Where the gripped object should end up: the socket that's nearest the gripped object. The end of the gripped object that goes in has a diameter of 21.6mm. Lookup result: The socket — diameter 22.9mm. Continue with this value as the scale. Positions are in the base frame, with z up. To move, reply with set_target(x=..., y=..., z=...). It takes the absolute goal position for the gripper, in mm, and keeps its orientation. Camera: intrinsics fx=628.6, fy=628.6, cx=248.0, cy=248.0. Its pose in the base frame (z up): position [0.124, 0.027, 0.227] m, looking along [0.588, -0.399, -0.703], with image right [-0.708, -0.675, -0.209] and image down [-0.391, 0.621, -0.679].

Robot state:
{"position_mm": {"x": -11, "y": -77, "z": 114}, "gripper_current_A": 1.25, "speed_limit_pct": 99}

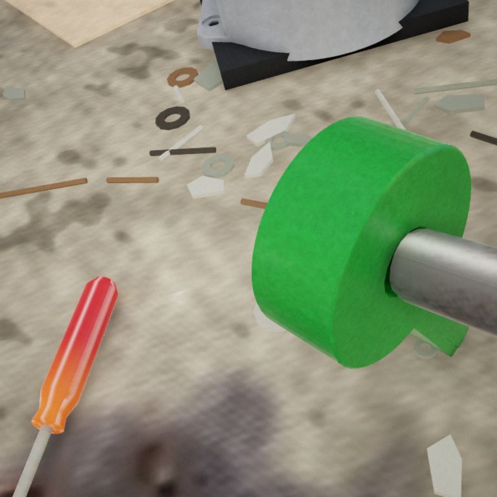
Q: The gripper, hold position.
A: set_target(x=-11, y=-77, z=114)
